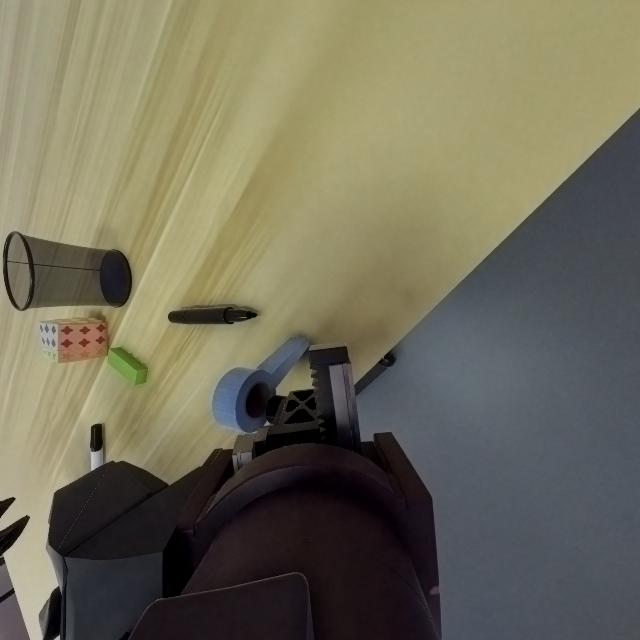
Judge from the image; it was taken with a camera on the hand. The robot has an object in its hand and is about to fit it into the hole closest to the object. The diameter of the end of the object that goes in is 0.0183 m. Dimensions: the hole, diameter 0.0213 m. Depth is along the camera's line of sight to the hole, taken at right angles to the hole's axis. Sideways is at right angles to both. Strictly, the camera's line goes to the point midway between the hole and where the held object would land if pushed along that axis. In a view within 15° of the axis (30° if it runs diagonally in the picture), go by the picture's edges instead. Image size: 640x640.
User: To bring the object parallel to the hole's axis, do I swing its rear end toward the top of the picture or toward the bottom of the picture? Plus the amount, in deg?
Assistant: 3° down
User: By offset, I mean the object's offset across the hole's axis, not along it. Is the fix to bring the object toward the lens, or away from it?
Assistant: Toward the lens, 14.2 mm.
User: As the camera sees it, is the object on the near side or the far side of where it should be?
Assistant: the far side
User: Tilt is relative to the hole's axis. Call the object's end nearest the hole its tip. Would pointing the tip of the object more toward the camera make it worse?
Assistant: No
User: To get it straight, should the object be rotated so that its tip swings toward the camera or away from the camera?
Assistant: Toward the camera
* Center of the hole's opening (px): x=257, y=400
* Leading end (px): x=274, y=409
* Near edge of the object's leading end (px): x=265, y=407
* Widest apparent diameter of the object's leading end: 30 px
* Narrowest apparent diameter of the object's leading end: 17 px
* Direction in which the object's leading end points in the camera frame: [-0.88, 0.08, 0.47]
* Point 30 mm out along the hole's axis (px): x=298, y=407
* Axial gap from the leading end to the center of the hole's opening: 4.1 mm
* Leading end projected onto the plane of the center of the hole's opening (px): x=269, y=408
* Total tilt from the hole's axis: 5°
